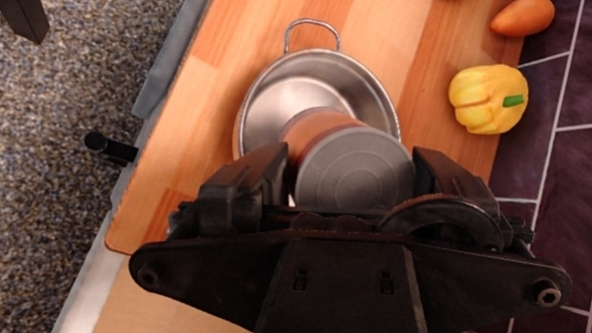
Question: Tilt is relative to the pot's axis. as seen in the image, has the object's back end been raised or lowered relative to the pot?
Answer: it's been lowered.
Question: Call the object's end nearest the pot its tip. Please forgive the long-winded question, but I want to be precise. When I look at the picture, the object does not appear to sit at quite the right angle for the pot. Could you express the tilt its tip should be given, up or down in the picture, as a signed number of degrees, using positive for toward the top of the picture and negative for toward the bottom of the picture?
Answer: -14°
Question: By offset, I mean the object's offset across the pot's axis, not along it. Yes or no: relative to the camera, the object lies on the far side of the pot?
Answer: No
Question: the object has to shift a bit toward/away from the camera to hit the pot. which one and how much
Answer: away, 12.5 mm
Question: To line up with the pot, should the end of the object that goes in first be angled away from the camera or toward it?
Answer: toward
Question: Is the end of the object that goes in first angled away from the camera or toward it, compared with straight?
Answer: away
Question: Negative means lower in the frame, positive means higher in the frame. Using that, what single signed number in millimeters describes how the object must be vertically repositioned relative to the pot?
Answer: +4.3 mm
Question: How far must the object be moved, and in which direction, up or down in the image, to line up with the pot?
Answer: 4.3 mm up
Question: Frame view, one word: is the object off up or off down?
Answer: down
